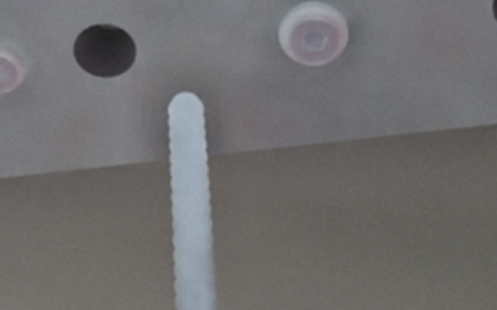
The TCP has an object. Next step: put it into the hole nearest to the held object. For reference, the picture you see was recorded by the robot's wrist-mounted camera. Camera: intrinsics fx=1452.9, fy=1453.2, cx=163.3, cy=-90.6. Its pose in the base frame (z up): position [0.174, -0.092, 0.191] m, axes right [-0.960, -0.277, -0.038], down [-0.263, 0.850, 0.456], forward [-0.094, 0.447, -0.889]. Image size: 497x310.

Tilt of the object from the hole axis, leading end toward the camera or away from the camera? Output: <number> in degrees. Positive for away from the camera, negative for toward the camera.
1
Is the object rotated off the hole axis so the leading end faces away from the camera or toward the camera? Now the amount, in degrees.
away, 1°
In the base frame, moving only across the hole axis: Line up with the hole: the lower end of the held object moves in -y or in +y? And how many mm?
+y, 2.0 mm
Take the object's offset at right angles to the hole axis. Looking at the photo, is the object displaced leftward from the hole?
No
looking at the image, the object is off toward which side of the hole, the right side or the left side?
the right side
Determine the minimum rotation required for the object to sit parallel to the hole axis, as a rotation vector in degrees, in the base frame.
[-2, 3, 0]
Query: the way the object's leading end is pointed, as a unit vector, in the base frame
[0.05, 0.04, -1.00]
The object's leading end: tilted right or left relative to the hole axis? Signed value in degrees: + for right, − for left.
-3
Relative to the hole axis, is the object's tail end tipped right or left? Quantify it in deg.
right, 3°
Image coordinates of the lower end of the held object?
(185, 104)
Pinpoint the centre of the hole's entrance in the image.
(104, 50)
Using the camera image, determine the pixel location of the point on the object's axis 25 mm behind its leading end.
(195, 285)
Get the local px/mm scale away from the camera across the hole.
8.6
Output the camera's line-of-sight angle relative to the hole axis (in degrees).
33°
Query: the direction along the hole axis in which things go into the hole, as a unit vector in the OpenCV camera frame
[0.04, -0.46, 0.89]
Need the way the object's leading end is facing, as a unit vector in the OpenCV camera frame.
[-0.02, -0.44, 0.90]
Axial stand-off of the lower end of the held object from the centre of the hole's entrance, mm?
8.4 mm
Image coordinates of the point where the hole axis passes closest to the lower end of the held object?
(98, 100)
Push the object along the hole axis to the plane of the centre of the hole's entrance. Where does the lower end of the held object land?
(187, 55)
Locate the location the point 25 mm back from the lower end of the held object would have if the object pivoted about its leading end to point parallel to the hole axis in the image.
(177, 291)
